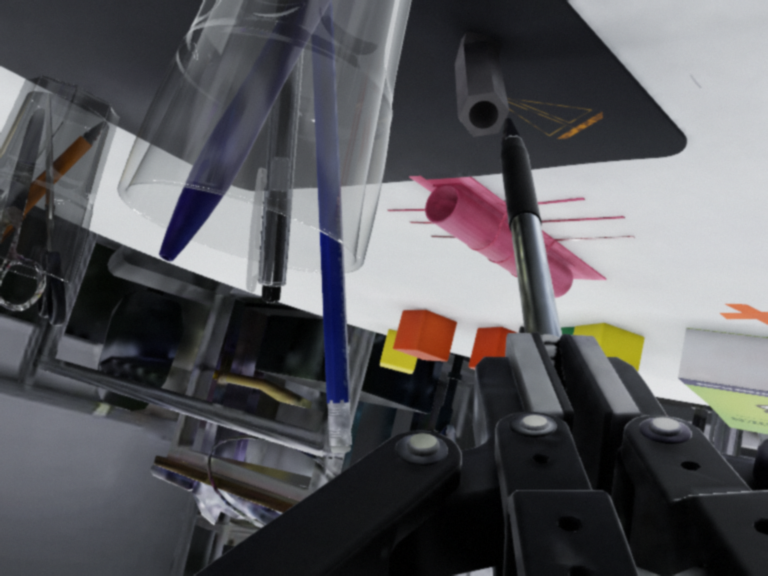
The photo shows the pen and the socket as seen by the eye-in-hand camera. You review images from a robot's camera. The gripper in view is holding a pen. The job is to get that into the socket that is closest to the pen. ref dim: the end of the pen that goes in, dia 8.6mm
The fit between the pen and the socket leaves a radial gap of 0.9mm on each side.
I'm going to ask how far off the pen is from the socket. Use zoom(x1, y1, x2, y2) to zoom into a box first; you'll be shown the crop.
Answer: zoom(450, 40, 570, 160)
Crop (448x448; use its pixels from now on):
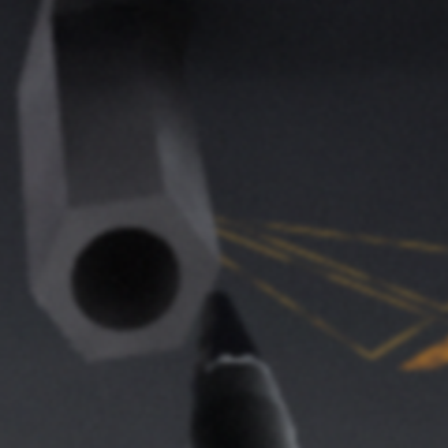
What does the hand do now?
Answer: Move the pen 8 mm left and 3 mm to the far side. Then guide it straight in.
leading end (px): [217, 301]
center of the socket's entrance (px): [125, 279]
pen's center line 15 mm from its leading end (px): [229, 373]
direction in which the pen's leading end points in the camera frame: [0.06, -0.58, 0.81]
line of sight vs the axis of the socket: 23°
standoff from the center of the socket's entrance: 17 mm
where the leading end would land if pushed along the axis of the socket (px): [204, 232]
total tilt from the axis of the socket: 1°
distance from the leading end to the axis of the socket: 9 mm
